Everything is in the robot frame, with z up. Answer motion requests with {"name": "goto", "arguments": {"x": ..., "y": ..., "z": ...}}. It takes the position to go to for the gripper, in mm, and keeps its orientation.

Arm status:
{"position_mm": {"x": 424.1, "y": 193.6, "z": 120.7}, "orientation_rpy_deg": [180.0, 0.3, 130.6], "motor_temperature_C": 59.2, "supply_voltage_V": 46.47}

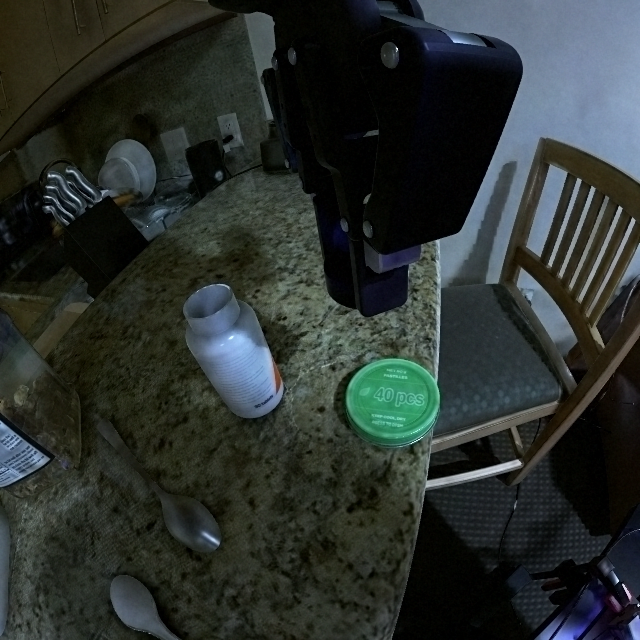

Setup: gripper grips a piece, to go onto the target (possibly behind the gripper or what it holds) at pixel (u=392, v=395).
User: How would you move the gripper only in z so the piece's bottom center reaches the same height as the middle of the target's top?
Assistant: {"name": "goto", "arguments": {"x": 424.1, "y": 193.6, "z": 17.8}}

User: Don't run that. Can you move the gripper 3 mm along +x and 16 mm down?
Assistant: {"name": "goto", "arguments": {"x": 427.1, "y": 193.6, "z": 104.7}}
